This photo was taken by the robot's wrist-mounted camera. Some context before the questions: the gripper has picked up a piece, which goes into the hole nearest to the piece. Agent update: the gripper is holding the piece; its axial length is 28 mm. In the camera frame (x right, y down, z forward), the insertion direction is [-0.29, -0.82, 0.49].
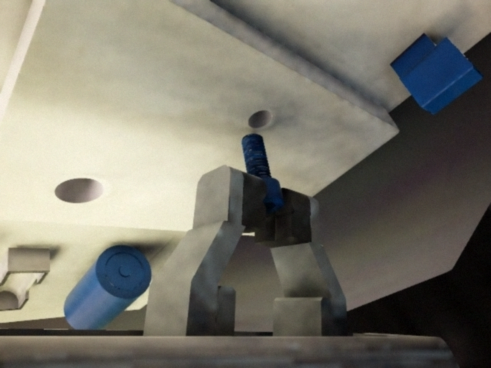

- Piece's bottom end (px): [251, 139]
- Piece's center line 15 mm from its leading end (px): [258, 173]
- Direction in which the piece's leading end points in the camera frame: [-0.15, -0.85, 0.50]
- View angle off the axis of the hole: 52°
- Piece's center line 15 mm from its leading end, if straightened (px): [265, 172]
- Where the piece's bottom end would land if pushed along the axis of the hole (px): [247, 129]
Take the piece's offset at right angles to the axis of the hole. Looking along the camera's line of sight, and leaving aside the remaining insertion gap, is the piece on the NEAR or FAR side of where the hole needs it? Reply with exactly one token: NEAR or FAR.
FAR
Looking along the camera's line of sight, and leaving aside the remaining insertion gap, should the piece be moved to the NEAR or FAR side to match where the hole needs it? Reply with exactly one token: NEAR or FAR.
NEAR
